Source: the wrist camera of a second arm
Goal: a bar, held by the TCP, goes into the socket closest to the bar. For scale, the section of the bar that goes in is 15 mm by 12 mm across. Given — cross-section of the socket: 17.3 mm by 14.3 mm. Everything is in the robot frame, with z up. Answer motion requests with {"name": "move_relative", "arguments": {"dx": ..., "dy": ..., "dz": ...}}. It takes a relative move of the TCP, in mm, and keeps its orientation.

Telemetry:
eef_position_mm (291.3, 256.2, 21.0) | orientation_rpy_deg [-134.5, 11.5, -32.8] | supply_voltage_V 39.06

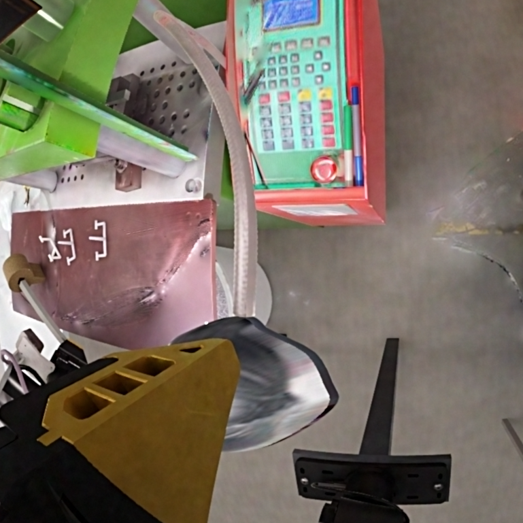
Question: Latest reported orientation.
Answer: [-134.5, 11.5, -32.8]
